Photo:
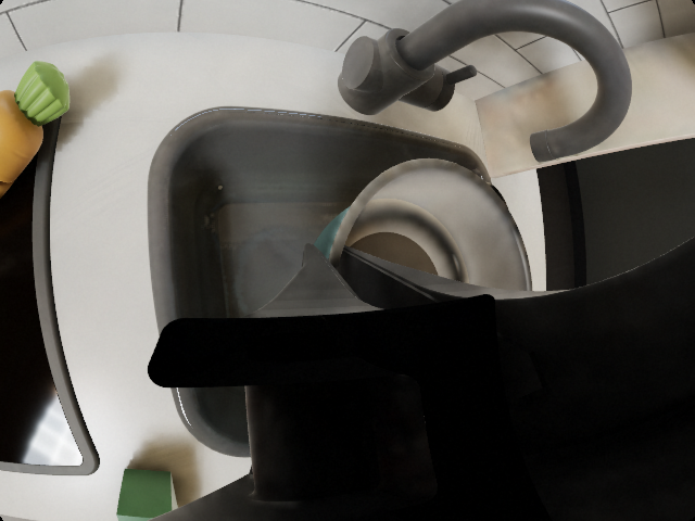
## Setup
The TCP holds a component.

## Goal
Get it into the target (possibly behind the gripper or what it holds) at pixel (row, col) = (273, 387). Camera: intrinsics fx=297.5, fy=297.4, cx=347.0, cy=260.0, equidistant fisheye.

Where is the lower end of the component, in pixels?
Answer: (391, 301)
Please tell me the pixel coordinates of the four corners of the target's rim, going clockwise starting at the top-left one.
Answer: (166, 115), (484, 156), (496, 354), (208, 462)
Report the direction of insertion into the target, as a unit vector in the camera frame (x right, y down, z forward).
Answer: [-0.49, 0.01, 0.87]
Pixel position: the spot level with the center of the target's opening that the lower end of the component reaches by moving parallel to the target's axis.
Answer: (386, 300)
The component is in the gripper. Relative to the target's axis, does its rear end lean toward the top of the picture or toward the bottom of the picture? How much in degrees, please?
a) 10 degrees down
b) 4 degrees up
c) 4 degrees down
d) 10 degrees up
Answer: b
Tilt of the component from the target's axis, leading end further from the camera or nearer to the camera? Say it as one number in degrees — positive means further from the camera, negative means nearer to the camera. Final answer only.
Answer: 4
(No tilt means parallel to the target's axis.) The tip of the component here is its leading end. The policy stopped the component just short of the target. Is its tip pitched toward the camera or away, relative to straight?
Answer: Its tip is pitched away from the camera.
